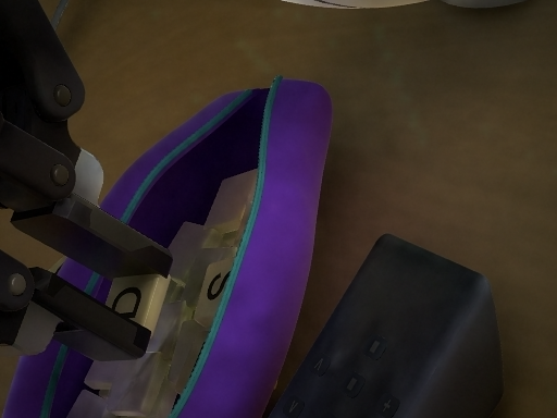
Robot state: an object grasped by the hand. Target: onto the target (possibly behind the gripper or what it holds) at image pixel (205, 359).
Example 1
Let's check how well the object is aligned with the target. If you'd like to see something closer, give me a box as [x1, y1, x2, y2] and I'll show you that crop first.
[70, 208, 280, 418]
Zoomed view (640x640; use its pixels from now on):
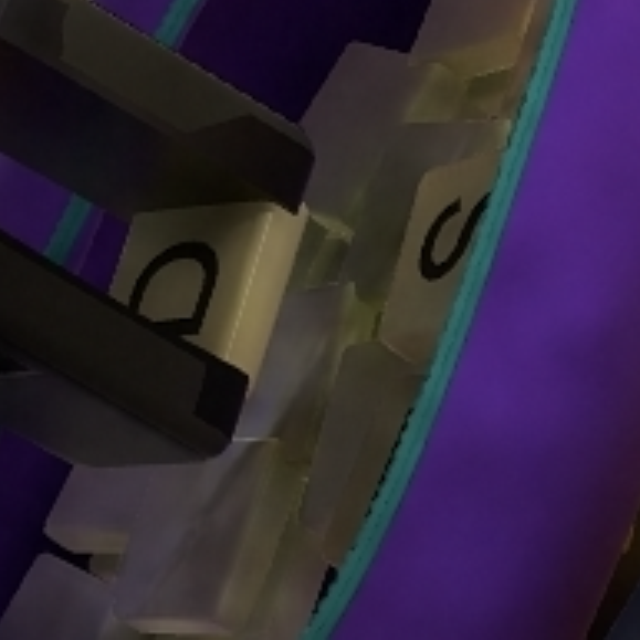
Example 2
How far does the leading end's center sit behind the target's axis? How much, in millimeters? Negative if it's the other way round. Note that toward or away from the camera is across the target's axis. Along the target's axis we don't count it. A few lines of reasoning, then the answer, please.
Leading end at [212, 311], target at [415, 462]
Gap along the axis ≈ 26.6 mm
Pushed straight on, it lands at [427, 458]
Its miss has a component of 8.2 px toward the viewer
Scale that way ≈ 6.27 px/mm
Offset = 8.2 / 6.27 = 1.3 mm
Answer: -1.3
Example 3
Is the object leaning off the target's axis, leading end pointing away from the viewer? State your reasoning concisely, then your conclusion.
If it were straight, the object would be seen about 60° from end-on
It's seen about 56° from end-on
Its back end leans 60 - 56 = 4° toward the viewer, so its leading end points away from the viewer
Answer: Yes
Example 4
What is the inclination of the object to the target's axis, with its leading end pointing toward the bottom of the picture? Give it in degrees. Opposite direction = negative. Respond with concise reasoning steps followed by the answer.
Leading end at [212, 311]
10 mm back along its center line: [126, 261]
If it were straight, that would be at [127, 253]
The difference has a component of 7.4 px toward the bottom of the picture
At about 12.01 px/mm, that's 7.4 / 12.01 = 0.6 mm
Its back end leans asin(0.6 / 10) = 3° that way, so its leading end points toward the top of the picture
Answer: -3
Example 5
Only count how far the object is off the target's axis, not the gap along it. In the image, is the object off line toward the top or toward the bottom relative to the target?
Toward the top
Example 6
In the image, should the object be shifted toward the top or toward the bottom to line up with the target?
Toward the bottom
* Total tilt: 5°
